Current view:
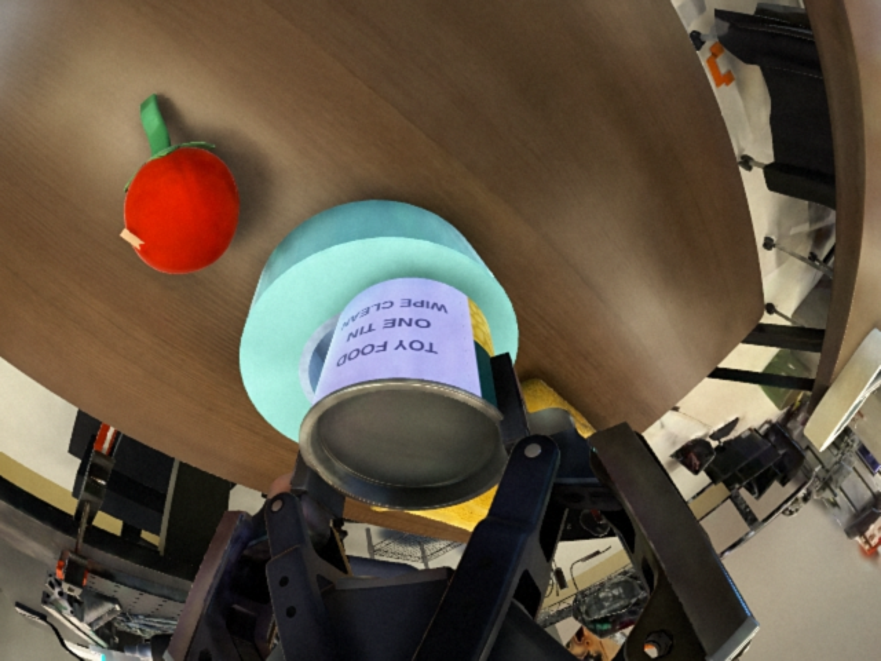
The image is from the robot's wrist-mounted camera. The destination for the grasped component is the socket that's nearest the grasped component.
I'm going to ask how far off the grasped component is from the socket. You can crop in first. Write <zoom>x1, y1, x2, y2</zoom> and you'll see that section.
<zoom>210, 100, 660, 550</zoom>
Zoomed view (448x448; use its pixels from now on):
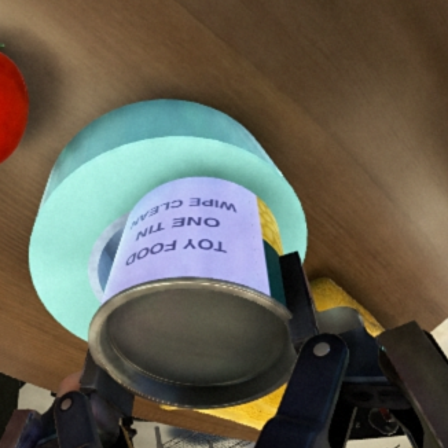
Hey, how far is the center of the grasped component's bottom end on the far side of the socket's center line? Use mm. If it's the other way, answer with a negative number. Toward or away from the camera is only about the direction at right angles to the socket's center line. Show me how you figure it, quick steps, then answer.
Leading end at (201, 245), socket at (172, 272)
Gap along the axis ≈ 7.9 mm
Pushed straight in, it lands at (198, 233)
Its miss has a component of 31.7 px nearer to the camera
Scale that way ≈ 1.75 px/mm
Offset = 31.7 / 1.75 = 18.1 mm
Answer: -18.1
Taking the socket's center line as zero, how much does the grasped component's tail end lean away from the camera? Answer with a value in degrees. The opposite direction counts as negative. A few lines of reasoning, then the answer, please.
If it were straight, the grasped component would be seen about 39° from end-on
It's seen about 38° from end-on
Its tail end leans 39 - 38 = 1° nearer to the camera, so its leading end points further from the camera
Answer: -1
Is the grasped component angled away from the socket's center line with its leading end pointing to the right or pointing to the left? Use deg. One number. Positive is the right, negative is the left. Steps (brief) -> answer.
Leading end at (201, 245)
50 mm back along its center line: (196, 343)
If it were straight, that would be at (231, 341)
The difference has a component of 34.2 px to the left
At about 3.19 px/mm, that's 34.2 / 3.19 = 10.7 mm
Its tail end leans asin(10.7 / 50) = 12° that way, so its leading end points to the right
Answer: 12
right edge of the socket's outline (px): (245, 255)
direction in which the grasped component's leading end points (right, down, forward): [-0.02, -0.58, 0.81]
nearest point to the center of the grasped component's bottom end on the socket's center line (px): (175, 284)
